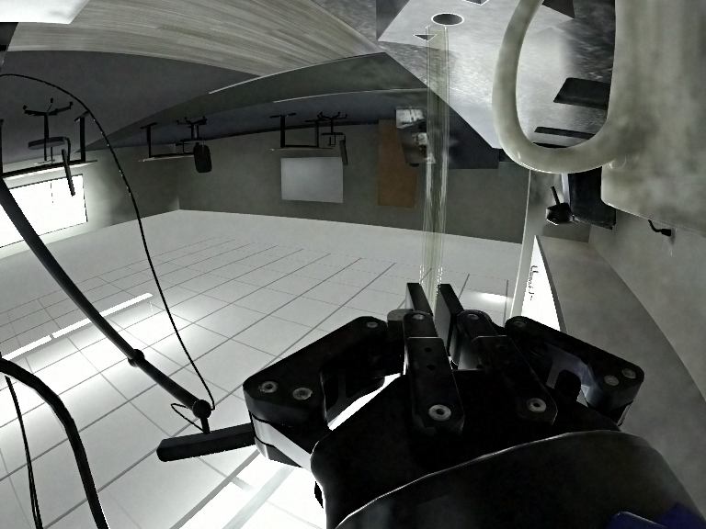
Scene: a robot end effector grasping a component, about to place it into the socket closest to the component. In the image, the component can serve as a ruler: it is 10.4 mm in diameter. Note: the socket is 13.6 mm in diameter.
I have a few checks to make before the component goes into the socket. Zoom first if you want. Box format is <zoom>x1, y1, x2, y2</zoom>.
<zoom>400, 0, 500, 100</zoom>
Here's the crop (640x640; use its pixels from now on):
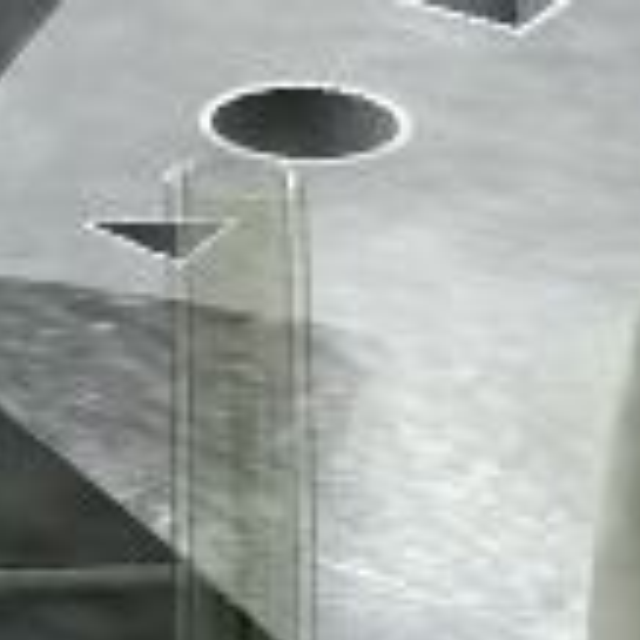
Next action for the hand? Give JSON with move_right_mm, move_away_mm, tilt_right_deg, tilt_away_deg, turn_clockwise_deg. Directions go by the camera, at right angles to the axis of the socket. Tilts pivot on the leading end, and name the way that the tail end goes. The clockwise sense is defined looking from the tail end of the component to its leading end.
{"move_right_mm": 5.3, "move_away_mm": -4.0, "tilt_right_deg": 0, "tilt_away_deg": 1, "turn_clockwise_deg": 0}
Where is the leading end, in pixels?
(234, 177)
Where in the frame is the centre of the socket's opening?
(305, 124)
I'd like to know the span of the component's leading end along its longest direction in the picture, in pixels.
140 px
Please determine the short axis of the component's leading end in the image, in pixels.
52 px
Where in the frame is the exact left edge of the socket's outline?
(211, 122)
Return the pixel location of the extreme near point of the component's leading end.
(232, 150)
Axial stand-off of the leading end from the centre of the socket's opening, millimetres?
3.0 mm
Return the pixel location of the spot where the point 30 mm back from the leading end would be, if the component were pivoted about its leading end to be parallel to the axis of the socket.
(243, 546)
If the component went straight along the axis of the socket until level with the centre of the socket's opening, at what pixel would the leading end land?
(233, 143)
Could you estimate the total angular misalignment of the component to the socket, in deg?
1°
